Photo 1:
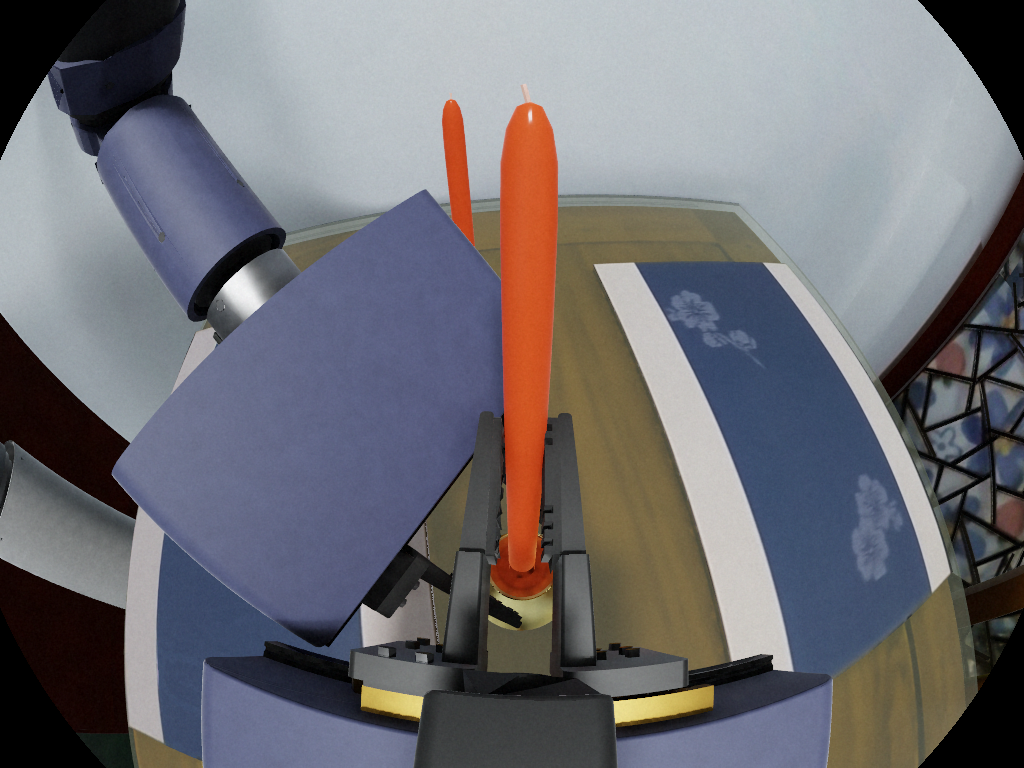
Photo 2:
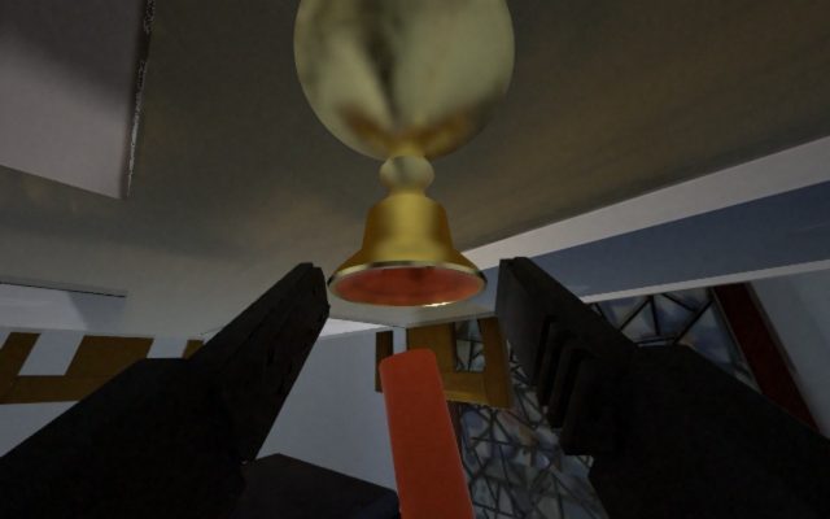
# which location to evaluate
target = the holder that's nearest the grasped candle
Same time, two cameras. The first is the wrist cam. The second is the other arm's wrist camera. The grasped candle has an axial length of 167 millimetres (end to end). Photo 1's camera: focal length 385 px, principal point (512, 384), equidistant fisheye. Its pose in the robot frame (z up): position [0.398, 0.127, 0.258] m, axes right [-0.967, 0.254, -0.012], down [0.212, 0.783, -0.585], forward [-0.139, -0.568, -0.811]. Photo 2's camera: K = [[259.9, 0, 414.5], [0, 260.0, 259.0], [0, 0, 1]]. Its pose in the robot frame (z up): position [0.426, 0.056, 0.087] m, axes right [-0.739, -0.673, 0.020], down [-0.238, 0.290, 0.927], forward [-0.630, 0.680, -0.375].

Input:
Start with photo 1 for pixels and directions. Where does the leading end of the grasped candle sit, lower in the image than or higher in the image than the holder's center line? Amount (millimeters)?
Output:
lower, 0.4 mm
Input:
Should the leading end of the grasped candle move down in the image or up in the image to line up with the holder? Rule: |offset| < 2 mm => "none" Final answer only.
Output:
none
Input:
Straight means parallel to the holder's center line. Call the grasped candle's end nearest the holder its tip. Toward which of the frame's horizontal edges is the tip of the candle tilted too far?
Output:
Toward the bottom edge
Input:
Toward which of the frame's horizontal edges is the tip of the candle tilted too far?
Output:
Toward the bottom edge
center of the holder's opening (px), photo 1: (522, 564)
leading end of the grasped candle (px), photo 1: (522, 561)
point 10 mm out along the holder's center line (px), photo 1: (522, 561)
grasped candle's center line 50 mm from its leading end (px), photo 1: (523, 502)
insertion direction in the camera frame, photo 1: [0.01, 0.58, 0.81]
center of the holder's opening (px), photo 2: (408, 292)
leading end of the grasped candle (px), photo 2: (406, 356)
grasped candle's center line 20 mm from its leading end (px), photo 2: (430, 476)
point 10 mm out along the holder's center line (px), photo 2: (408, 338)
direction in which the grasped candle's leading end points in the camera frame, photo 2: [-0.22, -0.85, 0.48]
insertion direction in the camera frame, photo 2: [-0.02, -0.93, 0.37]
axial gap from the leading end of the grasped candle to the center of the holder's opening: 13.5 mm
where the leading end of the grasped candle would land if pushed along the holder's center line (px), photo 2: (405, 292)
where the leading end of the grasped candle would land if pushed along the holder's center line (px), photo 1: (521, 565)
